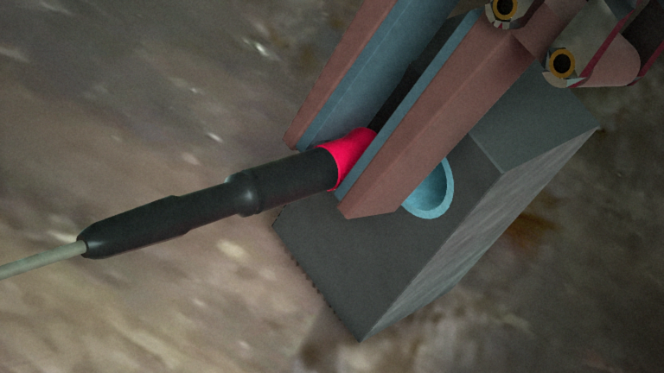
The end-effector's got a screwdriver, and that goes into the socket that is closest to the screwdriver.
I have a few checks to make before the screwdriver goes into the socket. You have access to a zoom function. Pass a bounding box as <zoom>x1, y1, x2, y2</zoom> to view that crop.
<zoom>190, 0, 480, 290</zoom>
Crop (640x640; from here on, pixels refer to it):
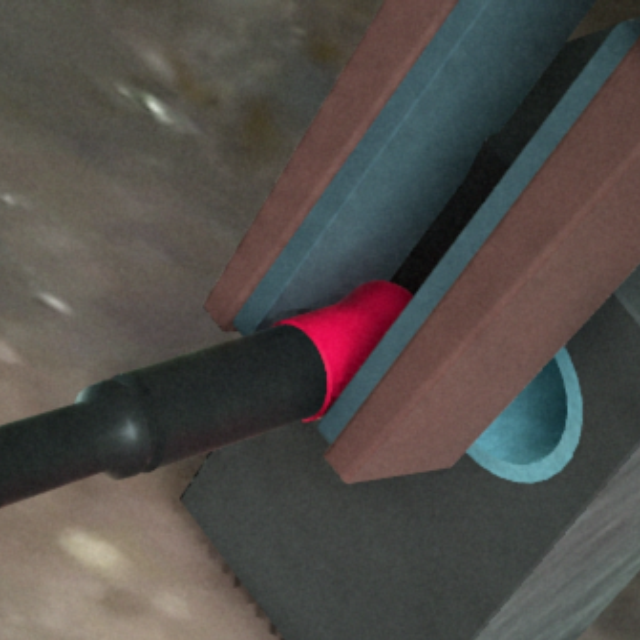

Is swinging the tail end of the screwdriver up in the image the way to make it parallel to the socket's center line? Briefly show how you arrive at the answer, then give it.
Leading end at [395, 338]
50 mm back along its center line: [50, 450]
If it were straight, that would be at [63, 483]
The difference has a component of 35.2 px up in the image
At about 9.6 px/mm, that's 35.2 / 9.6 = 3.7 mm
Its tail end leans asin(3.7 / 50) = 4° that way, so its leading end points down in the image
So: no

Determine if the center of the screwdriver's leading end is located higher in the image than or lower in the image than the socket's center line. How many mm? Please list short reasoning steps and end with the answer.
Leading end at [395, 338], socket at [502, 385]
Gap along the axis ≈ 8.6 mm
Pushed straight in, it lands at [445, 316]
Its miss has a component of 85.9 px up in the image
Scale that way ≈ 8.53 px/mm
Offset = 85.9 / 8.53 = 10.1 mm
So: higher, 10.1 mm

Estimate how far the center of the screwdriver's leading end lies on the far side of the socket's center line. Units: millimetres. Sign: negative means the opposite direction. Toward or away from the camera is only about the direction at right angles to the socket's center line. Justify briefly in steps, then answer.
Leading end at [395, 338], socket at [502, 385]
Gap along the axis ≈ 8.6 mm
Pushed straight in, it lands at [445, 316]
Its miss has a component of 23.3 px farther from the camera
Scale that way ≈ 5.8 px/mm
Offset = 23.3 / 5.8 = 4.0 mm
So: 4.0
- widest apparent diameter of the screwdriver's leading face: 125 px
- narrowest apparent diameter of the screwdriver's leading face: 82 px
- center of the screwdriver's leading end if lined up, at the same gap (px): [452, 408]
